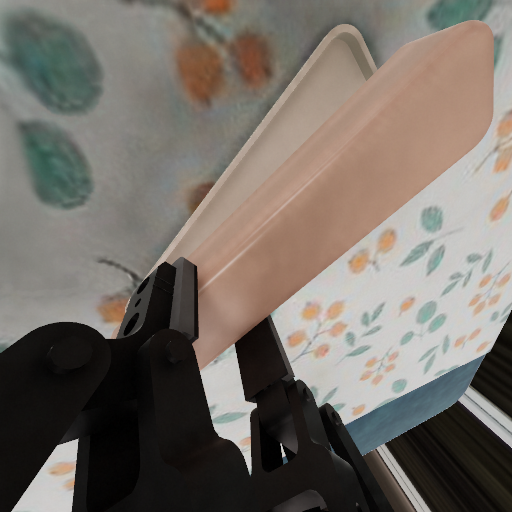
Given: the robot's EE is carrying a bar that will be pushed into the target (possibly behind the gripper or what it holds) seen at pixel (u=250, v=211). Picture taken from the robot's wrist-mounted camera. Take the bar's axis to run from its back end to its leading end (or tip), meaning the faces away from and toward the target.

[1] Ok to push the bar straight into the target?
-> No. Swing the bar's back end 7° up in the image, pivoting on its leading end. Roll it 6° counterclockwise, as seen from its back end. Shift the bar 1.4 mm right and 9.8 mm up in the image. Then slide it straight in.
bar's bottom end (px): (261, 242)
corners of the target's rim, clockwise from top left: (347, 18), (386, 100), (187, 338), (122, 316)
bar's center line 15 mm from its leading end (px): (270, 258)
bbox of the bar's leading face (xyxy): [112, 42, 433, 357]
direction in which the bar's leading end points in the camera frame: [-0.26, -0.52, 0.81]
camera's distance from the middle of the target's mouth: 12.2 cm
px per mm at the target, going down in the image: 1.7
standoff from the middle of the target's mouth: 24.4 mm
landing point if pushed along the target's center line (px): (248, 228)
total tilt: 7°
